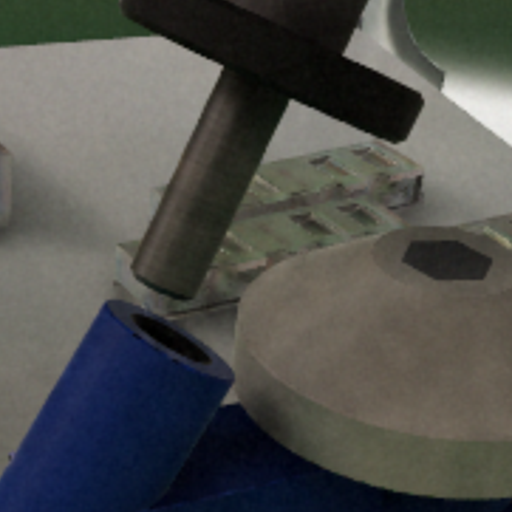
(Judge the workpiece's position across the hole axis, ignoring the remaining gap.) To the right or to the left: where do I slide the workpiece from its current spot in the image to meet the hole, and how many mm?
To the right, 4 mm
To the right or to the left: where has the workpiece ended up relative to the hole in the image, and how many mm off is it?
To the left, 4 mm
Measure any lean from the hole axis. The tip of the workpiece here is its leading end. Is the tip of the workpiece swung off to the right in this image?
Yes.
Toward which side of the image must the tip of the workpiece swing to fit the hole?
Left
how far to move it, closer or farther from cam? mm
farther, 3 mm
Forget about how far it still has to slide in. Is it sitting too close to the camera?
Yes
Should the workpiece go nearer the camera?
No
